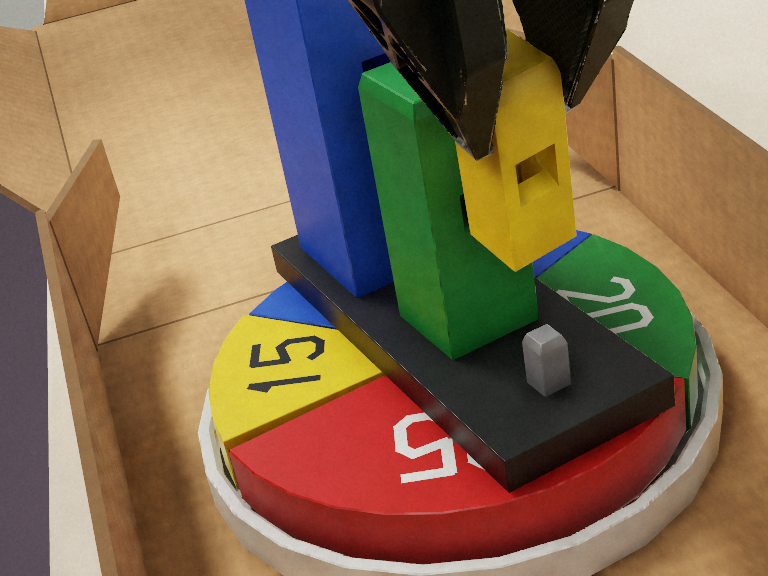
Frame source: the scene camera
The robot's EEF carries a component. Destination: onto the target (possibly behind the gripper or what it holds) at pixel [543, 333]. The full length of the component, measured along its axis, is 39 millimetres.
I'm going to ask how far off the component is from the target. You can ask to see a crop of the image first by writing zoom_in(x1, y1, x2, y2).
zoom_in(350, 110, 710, 470)
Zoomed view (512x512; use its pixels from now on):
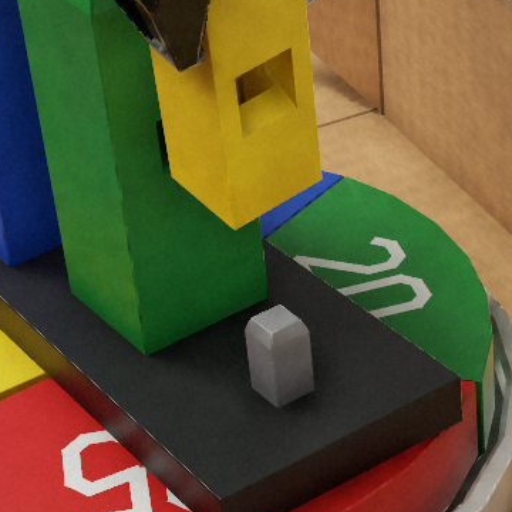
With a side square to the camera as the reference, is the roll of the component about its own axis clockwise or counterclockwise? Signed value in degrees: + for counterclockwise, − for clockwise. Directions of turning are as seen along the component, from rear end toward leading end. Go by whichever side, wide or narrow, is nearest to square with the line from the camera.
32
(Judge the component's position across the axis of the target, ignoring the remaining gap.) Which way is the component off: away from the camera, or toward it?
toward
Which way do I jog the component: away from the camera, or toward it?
away
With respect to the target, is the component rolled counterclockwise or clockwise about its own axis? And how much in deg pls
1 degree counterclockwise
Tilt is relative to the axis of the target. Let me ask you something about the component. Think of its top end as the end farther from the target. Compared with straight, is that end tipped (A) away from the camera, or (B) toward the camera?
B
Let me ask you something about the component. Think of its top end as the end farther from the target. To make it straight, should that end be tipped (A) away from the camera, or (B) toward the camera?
A
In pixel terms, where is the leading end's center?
[246, 178]
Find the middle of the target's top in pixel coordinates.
[275, 318]
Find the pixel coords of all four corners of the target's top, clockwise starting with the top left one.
[245, 317], [280, 300], [305, 318], [270, 335]
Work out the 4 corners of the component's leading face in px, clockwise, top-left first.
[170, 177], [256, 128], [323, 180], [235, 232]
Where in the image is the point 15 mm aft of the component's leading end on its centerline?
[234, 88]
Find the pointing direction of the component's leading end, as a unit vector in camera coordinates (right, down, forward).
[0.17, 0.71, 0.68]
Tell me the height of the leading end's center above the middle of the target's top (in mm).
23.6
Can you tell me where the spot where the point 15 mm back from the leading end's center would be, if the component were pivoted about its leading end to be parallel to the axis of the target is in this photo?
[234, 75]
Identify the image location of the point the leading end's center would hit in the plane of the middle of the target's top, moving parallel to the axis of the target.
[263, 327]
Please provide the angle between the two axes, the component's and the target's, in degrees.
10
